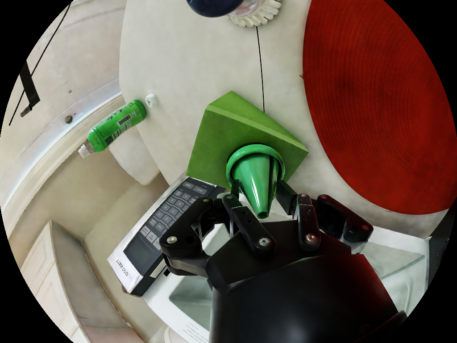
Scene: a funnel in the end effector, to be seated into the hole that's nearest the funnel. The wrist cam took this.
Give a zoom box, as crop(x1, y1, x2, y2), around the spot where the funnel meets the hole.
crop(170, 90, 310, 230)
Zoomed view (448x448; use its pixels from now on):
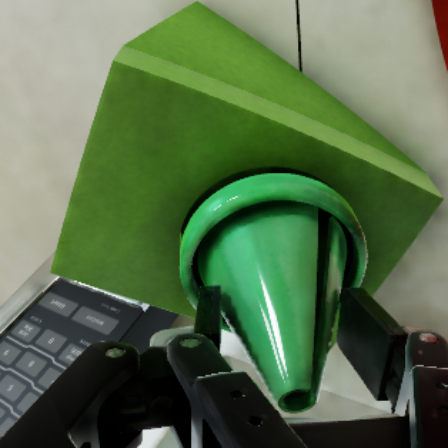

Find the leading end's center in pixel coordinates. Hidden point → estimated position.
[272, 255]

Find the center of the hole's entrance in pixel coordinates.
[268, 246]

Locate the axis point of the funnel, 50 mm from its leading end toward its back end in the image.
[289, 352]

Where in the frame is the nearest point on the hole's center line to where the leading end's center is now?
[270, 262]

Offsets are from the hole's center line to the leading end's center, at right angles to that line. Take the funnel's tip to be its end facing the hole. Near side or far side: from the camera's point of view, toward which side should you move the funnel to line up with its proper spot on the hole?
Far side

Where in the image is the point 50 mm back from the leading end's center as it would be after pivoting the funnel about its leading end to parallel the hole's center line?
[286, 353]

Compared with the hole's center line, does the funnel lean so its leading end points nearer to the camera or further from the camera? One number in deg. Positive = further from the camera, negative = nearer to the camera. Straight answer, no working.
+1

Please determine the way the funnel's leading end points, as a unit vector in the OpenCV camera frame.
[0.02, -0.59, 0.80]

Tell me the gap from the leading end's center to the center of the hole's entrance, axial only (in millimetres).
10.6 mm

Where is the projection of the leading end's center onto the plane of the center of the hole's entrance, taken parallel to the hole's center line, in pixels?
[269, 239]

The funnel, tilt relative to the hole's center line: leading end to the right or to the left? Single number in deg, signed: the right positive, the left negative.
-1

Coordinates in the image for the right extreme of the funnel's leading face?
[361, 240]

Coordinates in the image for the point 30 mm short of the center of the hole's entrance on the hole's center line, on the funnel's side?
[275, 295]

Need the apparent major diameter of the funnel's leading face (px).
182 px

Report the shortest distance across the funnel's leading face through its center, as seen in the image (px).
148 px
